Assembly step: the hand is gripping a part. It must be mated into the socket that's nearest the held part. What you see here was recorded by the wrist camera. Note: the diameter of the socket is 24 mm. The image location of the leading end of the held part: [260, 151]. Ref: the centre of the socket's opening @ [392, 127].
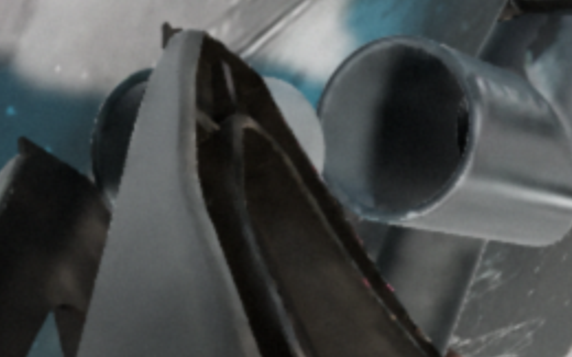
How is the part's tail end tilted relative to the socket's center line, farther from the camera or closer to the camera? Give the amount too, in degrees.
6° closer

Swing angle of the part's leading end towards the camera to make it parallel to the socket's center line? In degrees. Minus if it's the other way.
+6

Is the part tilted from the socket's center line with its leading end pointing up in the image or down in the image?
up
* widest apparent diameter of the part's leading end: 150 px
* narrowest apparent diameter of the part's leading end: 129 px
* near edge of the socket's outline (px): [465, 144]
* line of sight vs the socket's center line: 30°
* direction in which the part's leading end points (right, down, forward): [0.50, 0.04, 0.86]
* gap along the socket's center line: 31.1 mm
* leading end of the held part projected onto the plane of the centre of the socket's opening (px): [381, 178]
